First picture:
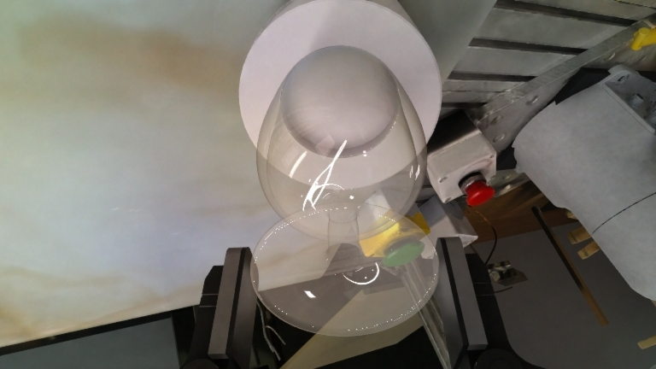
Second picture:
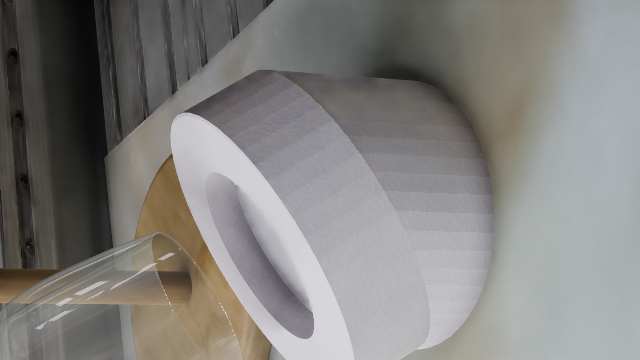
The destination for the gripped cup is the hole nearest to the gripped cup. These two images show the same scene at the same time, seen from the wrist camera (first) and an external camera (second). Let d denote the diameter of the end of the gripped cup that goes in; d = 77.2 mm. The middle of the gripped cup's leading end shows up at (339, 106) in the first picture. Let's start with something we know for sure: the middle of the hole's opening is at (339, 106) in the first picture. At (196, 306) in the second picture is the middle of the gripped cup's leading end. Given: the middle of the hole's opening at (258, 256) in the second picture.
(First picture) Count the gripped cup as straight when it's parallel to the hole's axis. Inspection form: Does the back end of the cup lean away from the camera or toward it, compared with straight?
The back end leans 2° away from the camera.
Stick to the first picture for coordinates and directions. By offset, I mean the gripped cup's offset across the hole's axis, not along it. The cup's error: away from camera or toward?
Toward the camera.
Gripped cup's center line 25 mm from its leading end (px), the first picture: (340, 125)
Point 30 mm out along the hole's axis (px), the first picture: (339, 124)
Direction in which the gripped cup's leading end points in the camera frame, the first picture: [0.01, -0.58, 0.81]
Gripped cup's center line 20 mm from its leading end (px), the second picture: (157, 329)
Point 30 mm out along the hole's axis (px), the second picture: (199, 291)
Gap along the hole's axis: 31 mm
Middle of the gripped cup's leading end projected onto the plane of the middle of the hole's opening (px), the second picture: (257, 269)
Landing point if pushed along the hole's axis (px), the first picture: (339, 87)
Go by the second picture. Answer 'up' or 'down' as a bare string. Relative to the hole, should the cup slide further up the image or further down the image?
up
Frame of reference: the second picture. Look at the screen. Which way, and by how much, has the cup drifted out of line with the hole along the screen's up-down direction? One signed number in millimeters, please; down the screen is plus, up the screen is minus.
+5 mm
